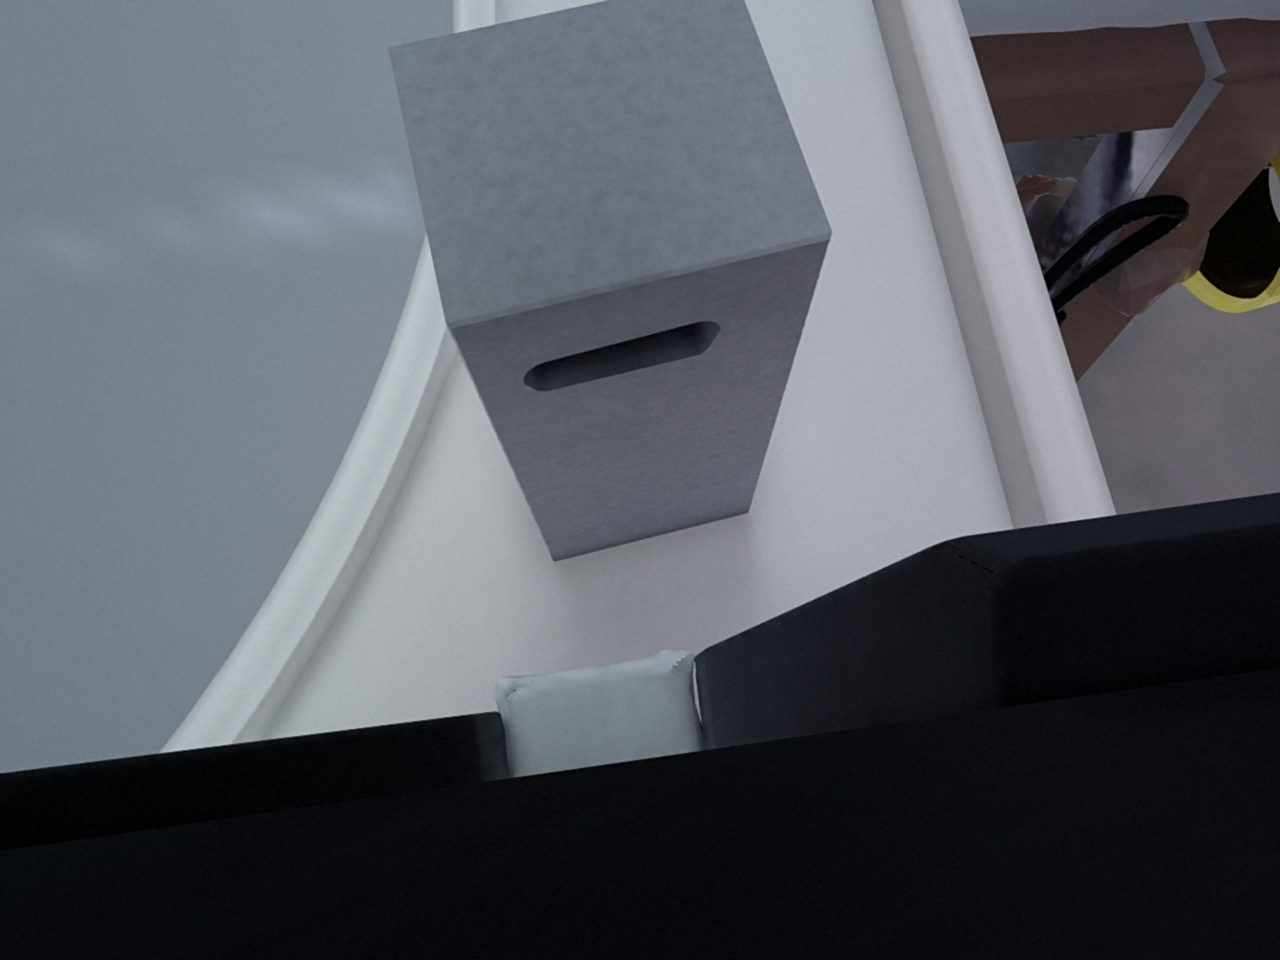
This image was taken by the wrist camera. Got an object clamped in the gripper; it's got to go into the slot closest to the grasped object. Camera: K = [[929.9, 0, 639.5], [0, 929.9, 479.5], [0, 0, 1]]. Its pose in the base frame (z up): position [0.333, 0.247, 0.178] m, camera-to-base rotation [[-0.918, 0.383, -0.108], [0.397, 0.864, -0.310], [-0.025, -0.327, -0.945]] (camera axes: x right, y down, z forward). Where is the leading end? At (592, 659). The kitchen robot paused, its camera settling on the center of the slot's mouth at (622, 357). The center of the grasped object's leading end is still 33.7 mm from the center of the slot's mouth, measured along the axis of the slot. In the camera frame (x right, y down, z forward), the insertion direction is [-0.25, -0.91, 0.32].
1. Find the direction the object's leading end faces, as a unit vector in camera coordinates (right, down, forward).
[-0.14, -0.96, 0.23]
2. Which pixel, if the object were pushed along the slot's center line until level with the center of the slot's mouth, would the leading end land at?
(528, 390)
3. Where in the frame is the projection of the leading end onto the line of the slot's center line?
(697, 628)
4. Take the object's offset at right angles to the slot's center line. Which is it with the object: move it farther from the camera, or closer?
Move it closer to the camera, 2.4 mm.
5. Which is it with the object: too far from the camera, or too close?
Too far from the camera, 2.4 mm.
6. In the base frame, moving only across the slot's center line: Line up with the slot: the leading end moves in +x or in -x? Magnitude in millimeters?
-x, 11.7 mm
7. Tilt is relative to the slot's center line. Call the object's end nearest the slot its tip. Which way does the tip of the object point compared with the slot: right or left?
Right
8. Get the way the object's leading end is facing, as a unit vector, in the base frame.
[-0.27, -0.96, 0.10]
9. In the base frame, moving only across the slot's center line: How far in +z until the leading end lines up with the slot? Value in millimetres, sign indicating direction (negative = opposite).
+2.7
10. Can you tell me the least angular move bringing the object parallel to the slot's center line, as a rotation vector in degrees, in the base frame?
[6, -1, 6]
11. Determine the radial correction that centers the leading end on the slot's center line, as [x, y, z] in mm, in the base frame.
[-11.7, 1.9, 2.7]
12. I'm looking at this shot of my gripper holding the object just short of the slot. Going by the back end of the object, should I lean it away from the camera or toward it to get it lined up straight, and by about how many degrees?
Toward the camera, 5.8°
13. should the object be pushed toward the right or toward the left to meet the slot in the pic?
toward the right
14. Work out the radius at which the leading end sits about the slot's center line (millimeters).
12.2 mm
